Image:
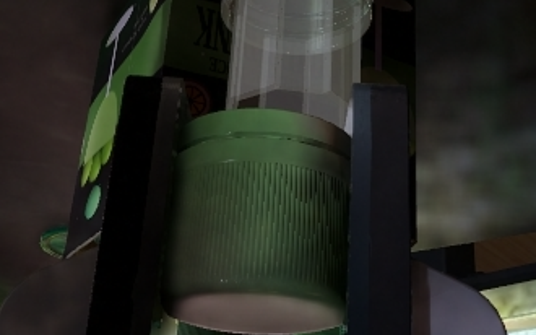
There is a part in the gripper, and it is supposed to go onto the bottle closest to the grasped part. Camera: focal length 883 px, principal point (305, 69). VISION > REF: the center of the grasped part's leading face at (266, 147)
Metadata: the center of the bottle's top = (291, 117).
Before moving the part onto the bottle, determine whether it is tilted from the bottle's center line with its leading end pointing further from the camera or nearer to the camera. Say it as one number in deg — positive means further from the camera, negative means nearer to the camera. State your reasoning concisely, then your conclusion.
If it were straight, the part would be seen about 66° from end-on
It's seen about 66° from end-on
Its rear end leans 66 - 66 = 0°
Answer: 0
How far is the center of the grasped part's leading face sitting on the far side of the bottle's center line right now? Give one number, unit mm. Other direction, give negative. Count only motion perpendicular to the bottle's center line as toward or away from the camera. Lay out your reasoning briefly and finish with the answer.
Leading end at (266, 147), bottle at (291, 117)
Gap along the axis ≈ 8.3 mm
Pushed straight on, it lands at (269, 94)
Its miss has a component of 21.9 px nearer to the camera
Scale that way ≈ 3.14 px/mm
Offset = 21.9 / 3.14 = 7.0 mm
Answer: -7.0
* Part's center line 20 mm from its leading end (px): (257, 292)
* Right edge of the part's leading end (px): (356, 152)
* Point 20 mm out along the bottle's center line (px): (284, 247)
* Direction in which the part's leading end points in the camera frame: [0.04, -0.88, 0.48]
